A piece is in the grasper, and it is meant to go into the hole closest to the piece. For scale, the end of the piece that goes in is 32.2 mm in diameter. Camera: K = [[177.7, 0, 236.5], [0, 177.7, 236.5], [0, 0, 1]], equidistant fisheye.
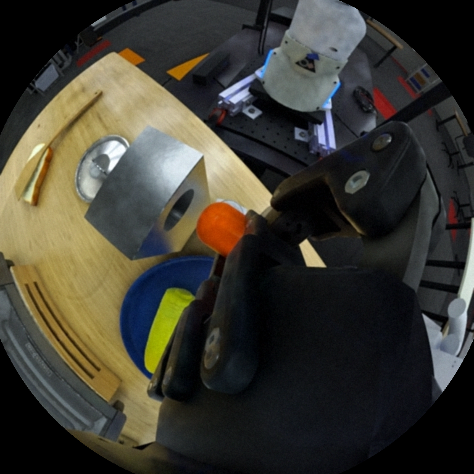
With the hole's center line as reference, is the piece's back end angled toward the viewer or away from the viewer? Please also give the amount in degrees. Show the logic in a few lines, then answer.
If it were straight, the piece would be seen about 80° from end-on
It's seen about 82° from end-on
Its back end leans 82 - 80 = 2° away from the viewer, so its leading end points toward the viewer
So: Away, 2°
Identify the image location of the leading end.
[201, 213]
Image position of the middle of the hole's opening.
[179, 210]
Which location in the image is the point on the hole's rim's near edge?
[172, 206]
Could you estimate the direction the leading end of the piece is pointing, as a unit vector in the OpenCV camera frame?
[-0.83, -0.56, -0.10]
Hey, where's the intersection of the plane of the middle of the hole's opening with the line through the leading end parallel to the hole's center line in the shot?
[184, 202]
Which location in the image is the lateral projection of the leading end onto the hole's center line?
[196, 222]
